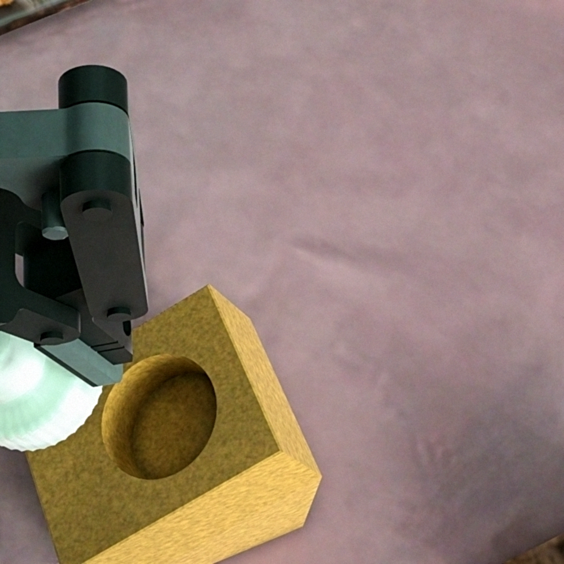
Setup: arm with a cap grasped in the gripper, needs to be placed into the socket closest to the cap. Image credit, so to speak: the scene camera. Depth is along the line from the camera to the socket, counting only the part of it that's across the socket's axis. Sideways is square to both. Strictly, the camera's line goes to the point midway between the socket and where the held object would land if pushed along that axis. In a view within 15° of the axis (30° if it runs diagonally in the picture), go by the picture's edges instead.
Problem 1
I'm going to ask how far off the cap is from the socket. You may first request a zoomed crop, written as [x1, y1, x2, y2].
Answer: [0, 224, 340, 564]
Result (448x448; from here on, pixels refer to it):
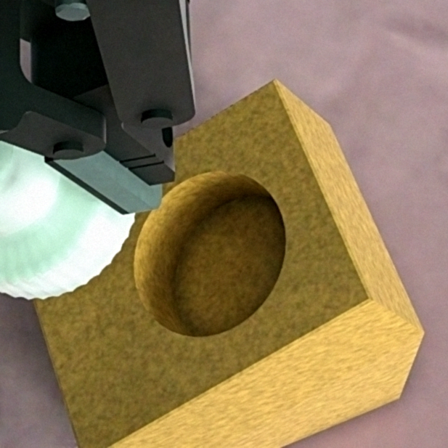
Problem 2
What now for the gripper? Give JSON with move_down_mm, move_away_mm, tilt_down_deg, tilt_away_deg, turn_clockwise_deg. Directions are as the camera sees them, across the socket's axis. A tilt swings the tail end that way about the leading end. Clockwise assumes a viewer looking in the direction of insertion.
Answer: {"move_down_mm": -6.9, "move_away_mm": 3.7, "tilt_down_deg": 2, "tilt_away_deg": 6, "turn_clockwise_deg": 0}
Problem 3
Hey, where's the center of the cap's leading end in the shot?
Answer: (49, 202)
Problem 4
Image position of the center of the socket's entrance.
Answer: (208, 252)
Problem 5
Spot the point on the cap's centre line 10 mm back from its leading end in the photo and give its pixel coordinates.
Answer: (25, 188)
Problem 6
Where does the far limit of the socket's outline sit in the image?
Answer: (146, 219)
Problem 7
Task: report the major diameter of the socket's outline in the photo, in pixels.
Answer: 172 px
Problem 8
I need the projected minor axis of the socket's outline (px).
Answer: 143 px
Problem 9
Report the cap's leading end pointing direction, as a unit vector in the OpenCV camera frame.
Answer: [0.27, 0.35, 0.90]
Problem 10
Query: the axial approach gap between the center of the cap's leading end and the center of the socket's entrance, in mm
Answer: 66.9 mm
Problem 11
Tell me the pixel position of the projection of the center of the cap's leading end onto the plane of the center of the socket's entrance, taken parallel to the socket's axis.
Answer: (205, 283)
